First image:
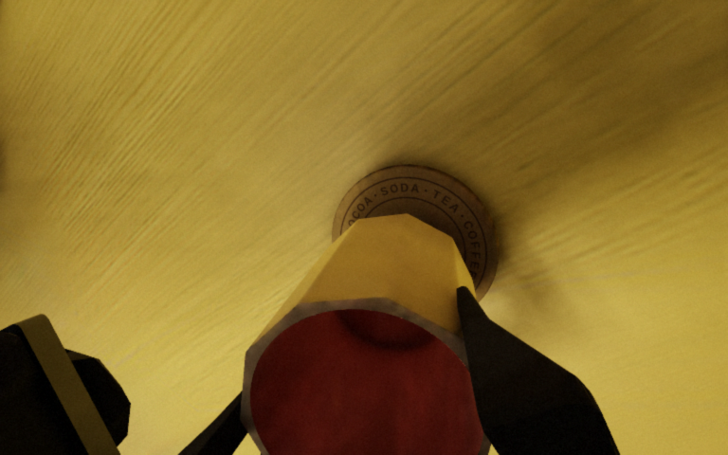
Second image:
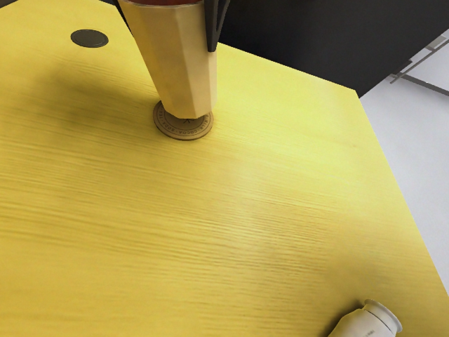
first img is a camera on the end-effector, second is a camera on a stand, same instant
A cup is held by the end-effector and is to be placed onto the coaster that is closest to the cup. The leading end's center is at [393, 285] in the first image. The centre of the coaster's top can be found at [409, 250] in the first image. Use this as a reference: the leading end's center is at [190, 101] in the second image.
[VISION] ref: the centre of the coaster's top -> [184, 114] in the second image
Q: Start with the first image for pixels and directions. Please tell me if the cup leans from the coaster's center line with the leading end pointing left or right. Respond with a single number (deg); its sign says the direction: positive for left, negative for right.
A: +11
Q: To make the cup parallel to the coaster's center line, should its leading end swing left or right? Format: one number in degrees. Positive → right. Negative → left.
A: +11
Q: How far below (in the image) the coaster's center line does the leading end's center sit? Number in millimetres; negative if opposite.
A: +10.7
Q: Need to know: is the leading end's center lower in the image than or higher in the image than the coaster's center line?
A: lower
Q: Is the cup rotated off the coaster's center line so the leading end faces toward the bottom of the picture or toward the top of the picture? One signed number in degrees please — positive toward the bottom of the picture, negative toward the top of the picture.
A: +5
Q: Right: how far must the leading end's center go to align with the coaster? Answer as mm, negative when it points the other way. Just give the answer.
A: +2.0
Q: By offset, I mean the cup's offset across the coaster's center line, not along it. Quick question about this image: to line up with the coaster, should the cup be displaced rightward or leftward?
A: It should be displaced rightward.
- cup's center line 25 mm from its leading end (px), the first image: [388, 306]
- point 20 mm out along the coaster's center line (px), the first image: [399, 265]
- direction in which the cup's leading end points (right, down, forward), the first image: [0.16, -0.28, 0.95]
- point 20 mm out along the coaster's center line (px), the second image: [184, 104]
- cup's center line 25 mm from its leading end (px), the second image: [187, 84]
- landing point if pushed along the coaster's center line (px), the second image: [190, 113]
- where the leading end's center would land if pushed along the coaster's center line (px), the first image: [405, 266]
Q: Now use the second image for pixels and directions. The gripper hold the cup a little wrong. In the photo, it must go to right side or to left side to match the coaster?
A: Left side
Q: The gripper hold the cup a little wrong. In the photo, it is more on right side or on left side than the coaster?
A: Right side
